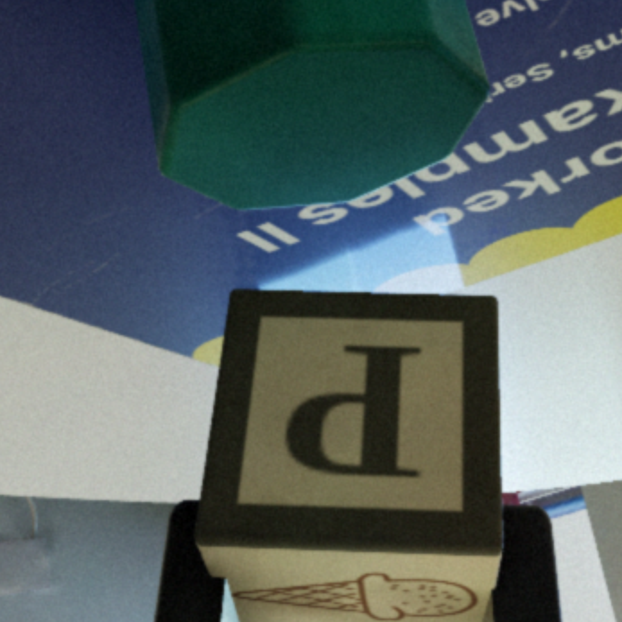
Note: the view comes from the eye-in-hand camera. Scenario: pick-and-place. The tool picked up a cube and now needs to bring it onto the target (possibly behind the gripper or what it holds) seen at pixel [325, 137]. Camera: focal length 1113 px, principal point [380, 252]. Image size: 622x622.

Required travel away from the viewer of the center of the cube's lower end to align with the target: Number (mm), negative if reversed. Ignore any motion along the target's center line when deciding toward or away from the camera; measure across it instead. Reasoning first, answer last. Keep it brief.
Leading end at [367, 362], target at [325, 137]
Gap along the axis ≈ 26.0 mm
Pushed straight on, it lands at [329, 170]
Its miss has a component of 32.6 px away from the viewer
Scale that way ≈ 3.77 px/mm
Offset = 32.6 / 3.77 = 8.6 mm
Final answer: -8.6

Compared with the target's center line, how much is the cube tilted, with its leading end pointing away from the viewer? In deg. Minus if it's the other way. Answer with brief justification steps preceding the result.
If it were straight, the cube would be seen about 73° from end-on
It's seen about 60° from end-on
Its back end leans 73 - 60 = 13° toward the viewer, so its leading end points away from the viewer
Final answer: 13

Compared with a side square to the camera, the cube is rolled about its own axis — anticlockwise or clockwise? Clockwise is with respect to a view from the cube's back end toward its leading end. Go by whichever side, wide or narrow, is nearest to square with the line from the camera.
Anticlockwise

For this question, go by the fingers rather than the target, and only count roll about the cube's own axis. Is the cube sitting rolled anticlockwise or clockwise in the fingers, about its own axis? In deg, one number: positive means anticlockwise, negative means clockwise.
2
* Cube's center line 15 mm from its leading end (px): [360, 479]
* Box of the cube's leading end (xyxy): [229, 286, 498, 425]
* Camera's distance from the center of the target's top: 13.5 cm
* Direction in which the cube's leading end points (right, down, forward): [0.04, -0.81, 0.58]
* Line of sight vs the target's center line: 61°
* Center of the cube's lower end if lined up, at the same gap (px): [366, 339]
